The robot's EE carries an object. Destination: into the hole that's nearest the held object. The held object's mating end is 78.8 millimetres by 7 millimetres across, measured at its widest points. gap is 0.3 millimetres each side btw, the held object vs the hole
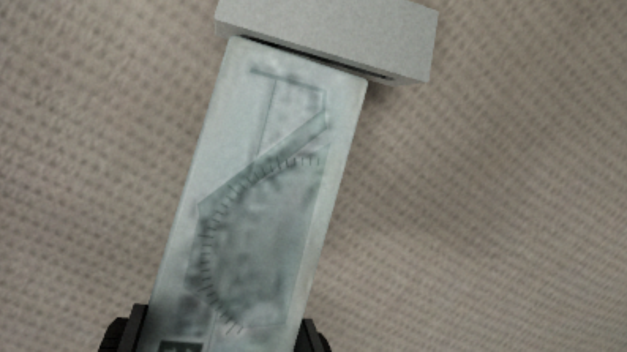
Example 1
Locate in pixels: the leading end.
(303, 58)

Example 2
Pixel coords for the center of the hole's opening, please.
(321, 59)

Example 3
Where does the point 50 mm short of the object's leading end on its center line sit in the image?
(275, 150)

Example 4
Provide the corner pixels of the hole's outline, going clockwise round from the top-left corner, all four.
(250, 36), (389, 77), (382, 78), (248, 39)

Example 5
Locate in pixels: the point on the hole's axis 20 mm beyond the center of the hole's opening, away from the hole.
(313, 95)

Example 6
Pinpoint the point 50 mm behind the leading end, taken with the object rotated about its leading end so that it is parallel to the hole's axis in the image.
(281, 153)

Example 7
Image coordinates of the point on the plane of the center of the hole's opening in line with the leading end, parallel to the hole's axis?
(304, 53)

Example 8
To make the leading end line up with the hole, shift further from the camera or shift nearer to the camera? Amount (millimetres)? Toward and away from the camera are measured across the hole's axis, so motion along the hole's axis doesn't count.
Hard to tell from this view: somewhere between 6 mm nearer and 9 mm further. I'd look again from closer, or from another side.

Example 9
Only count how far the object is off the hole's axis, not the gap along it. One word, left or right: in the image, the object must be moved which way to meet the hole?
right

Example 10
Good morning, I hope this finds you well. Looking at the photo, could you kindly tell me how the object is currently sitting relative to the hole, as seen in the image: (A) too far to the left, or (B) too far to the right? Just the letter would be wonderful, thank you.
A

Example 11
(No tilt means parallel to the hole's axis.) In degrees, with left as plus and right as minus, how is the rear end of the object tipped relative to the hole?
+4°

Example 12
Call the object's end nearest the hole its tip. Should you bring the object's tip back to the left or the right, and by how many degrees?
The left, 4°

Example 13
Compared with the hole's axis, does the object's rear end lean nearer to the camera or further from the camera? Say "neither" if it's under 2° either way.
Further

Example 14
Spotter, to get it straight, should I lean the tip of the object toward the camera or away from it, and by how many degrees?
Away from the camera, 7°
